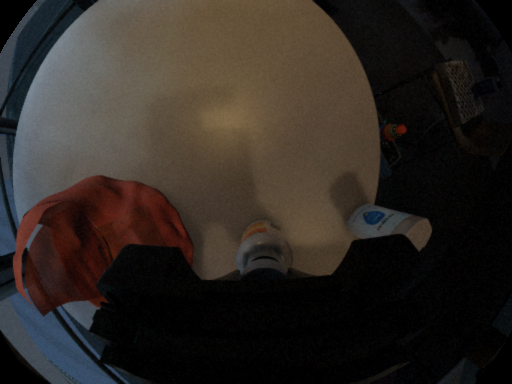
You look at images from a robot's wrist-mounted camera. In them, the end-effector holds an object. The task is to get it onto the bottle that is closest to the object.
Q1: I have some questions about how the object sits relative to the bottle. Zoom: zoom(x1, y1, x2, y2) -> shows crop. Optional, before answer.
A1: zoom(230, 220, 330, 320)
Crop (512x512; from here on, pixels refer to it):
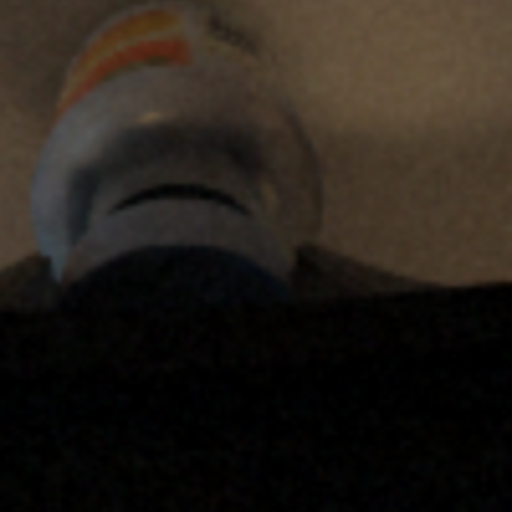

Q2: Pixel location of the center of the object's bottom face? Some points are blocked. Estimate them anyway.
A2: [177, 296]

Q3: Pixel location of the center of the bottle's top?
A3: [178, 267]

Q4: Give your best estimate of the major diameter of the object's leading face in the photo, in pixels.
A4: 232

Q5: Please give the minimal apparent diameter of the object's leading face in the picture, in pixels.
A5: 184

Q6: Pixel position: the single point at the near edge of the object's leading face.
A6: [174, 197]

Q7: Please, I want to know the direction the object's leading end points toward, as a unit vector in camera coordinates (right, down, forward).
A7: [0.03, -0.19, 0.98]

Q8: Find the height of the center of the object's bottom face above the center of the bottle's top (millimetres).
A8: 5.8

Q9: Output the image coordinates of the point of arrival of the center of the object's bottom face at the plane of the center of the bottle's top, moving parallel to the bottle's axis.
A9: [176, 280]

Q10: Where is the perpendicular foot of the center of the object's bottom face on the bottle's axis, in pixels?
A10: [179, 282]

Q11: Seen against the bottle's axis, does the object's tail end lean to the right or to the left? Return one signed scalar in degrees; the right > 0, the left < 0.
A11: 0

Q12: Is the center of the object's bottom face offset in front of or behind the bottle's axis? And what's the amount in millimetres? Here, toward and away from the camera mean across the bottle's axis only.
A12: 2.5 mm behind

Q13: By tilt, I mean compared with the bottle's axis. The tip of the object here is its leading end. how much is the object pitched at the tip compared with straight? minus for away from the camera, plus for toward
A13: +7°

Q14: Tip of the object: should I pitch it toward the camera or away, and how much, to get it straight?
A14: Away, 7°
